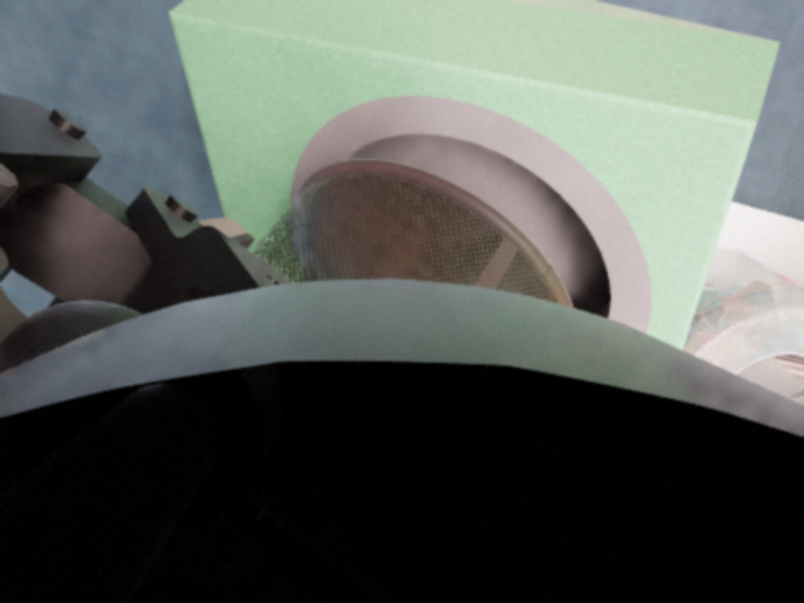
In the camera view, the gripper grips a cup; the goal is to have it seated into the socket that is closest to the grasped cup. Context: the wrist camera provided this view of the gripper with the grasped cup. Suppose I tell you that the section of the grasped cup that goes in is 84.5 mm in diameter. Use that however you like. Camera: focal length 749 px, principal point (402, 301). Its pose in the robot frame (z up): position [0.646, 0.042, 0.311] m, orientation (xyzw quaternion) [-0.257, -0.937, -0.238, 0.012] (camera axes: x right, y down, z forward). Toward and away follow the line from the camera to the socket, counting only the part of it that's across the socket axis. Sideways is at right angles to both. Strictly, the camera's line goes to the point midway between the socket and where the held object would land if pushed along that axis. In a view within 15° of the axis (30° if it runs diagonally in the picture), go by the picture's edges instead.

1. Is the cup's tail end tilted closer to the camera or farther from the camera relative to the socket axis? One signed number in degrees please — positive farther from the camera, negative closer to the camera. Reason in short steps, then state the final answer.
Leading end at (427, 289)
10 mm back along its center line: (408, 315)
If it were straight, that would be at (411, 314)
The difference has a component of 3.0 px farther from the camera
At about 2.41 px/mm, that's 3.0 / 2.41 = 1.2 mm
Its tail end leans asin(1.2 / 10) = 7° that way, so its leading end points closer to the camera
=> 7
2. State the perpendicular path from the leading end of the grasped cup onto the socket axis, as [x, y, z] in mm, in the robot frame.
[0.5, 5.2, -0.4]
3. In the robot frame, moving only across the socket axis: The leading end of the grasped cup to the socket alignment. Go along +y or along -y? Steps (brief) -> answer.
Move right ≈ 3.7 mm, along [-0.47, 0.79, 0.39]
Move farther from the camera ≈ 3.7 mm, along [0.61, 0.61, -0.50]
y: 3.7 × 0.79 + 3.7 × 0.61 = 5.2 mm
=> +y
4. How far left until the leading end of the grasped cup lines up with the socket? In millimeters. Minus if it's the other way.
-3.7
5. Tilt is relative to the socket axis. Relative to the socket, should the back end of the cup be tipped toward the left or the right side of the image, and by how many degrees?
Toward the right side, 2 degrees
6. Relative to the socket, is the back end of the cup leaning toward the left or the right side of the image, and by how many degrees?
Toward the left side, 2 degrees
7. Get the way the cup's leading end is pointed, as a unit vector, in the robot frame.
[-0.72, -0.05, -0.69]
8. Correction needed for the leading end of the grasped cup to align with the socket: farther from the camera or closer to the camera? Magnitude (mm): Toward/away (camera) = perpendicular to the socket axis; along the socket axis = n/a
Farther, 3.7 mm
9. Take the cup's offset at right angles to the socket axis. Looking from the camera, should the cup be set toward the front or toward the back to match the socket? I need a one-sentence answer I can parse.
It should be set toward the back.
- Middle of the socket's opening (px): (455, 271)
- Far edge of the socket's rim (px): (405, 347)
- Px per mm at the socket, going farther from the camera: 2.4
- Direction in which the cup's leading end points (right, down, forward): [0.50, -0.69, 0.52]
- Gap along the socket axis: 13.9 mm
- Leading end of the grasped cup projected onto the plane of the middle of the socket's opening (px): (449, 256)
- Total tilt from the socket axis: 7 degrees
